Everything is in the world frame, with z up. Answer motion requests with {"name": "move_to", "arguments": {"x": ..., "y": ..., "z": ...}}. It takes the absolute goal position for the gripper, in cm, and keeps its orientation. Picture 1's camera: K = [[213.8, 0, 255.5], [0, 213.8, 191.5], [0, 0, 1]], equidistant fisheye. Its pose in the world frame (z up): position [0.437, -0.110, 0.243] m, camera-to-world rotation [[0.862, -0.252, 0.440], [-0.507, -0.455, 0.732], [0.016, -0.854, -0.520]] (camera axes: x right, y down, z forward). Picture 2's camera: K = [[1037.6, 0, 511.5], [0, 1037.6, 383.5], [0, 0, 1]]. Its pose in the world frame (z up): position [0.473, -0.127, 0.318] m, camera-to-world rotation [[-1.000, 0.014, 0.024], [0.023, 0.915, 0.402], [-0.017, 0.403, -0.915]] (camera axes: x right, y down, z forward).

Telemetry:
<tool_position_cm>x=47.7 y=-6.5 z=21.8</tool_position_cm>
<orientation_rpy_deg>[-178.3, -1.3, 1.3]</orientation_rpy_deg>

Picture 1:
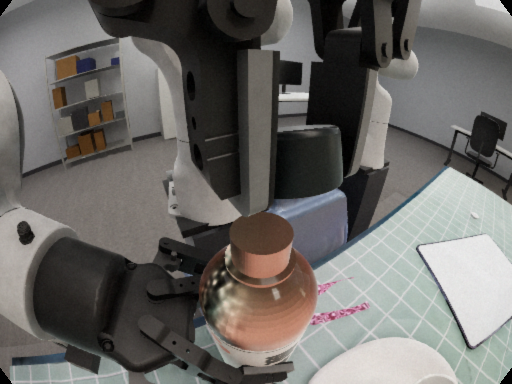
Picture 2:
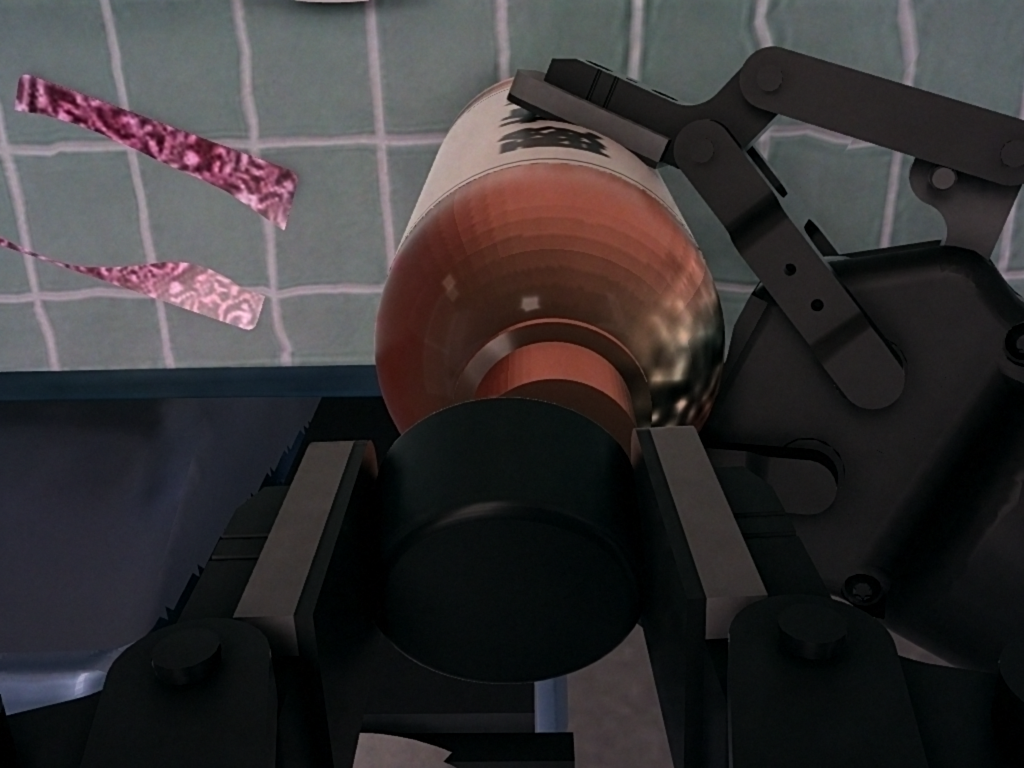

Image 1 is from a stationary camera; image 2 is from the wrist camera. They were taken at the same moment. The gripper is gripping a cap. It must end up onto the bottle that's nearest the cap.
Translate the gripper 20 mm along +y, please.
{"name": "move_to", "arguments": {"x": 47.7, "y": -4.5, "z": 21.8}}
